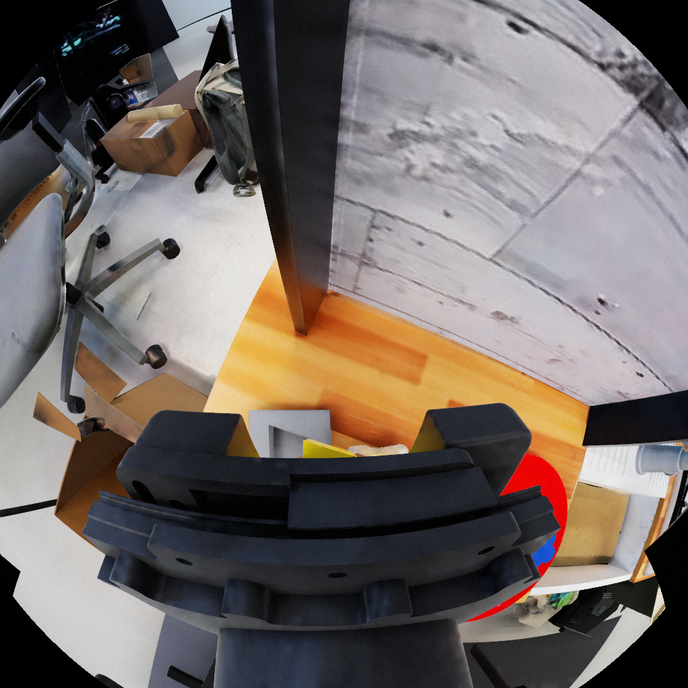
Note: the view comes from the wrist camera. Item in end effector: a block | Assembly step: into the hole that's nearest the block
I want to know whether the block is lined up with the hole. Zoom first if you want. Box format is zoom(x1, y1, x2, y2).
zoom(210, 350, 420, 560)
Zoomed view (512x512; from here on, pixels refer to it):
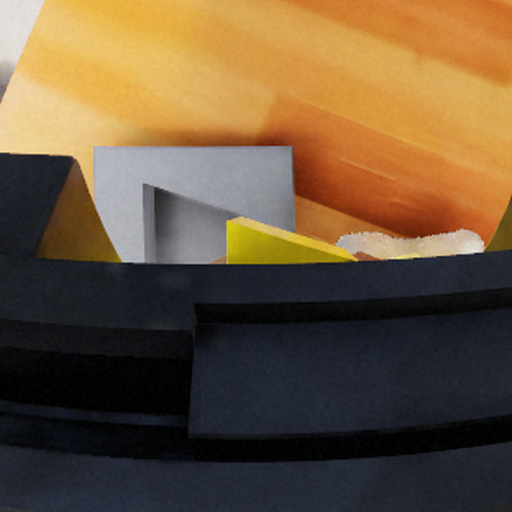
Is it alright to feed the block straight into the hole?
No. Tilt the block's tail end 5 deg toward the bottom of the picture, pivoting on its leading end. Move the block 28.9 mm to the left and 4.6 mm toward the top of the picture. Then guide it straight in.
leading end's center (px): x=295, y=306
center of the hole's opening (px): x=195, y=268
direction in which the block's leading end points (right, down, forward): [-0.05, 0.30, 0.95]
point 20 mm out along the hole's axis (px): x=186, y=280
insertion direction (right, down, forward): [-0.06, 0.23, 0.97]
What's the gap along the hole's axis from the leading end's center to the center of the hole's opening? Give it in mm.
Can't tell exactly when looking along the axis: roughly 13 to 36 mm. A side view would settle it.
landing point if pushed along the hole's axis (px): x=293, y=285
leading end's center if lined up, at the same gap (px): x=182, y=287
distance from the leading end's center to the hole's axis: 29.2 mm
